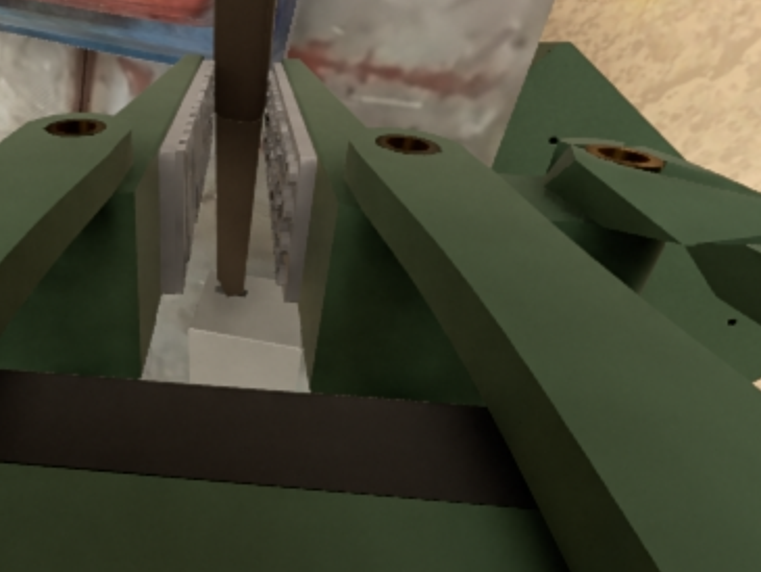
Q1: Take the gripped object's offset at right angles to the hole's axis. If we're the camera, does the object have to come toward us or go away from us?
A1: away from us
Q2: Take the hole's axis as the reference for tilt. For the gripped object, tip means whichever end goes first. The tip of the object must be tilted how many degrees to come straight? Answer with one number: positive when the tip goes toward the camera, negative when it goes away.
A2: +9°
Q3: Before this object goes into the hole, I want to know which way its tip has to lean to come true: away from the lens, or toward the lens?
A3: Toward the lens
